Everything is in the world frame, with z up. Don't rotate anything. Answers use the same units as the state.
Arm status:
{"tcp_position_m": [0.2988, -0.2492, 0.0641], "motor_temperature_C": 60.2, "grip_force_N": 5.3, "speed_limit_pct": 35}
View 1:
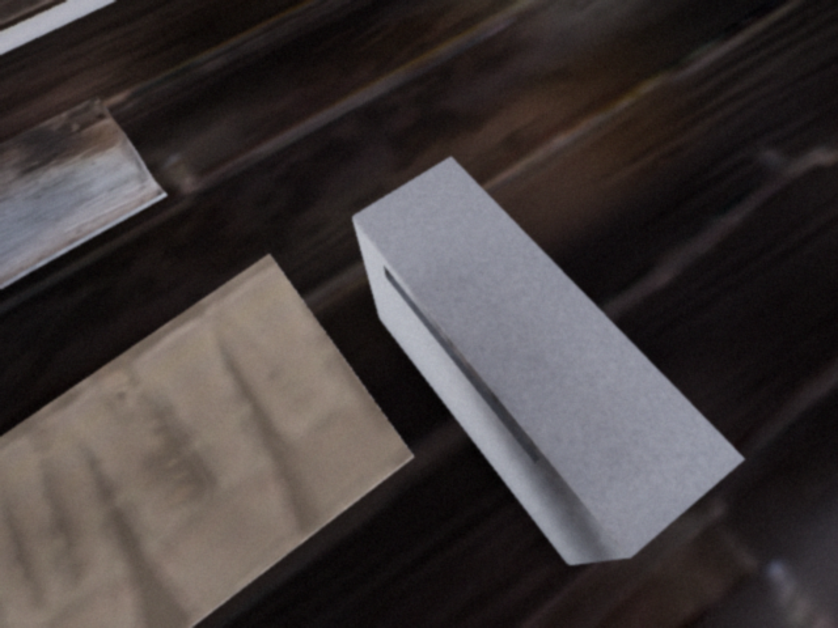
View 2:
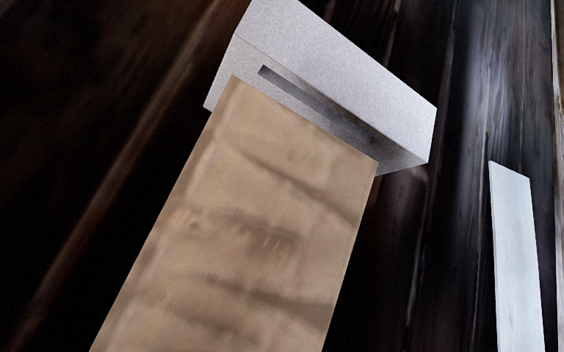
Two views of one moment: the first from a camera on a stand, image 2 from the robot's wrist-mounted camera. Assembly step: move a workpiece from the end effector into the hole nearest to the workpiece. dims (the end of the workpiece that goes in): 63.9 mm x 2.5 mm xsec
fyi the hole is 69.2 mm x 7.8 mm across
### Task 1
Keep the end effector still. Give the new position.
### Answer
[0.2988, -0.2492, 0.0641]
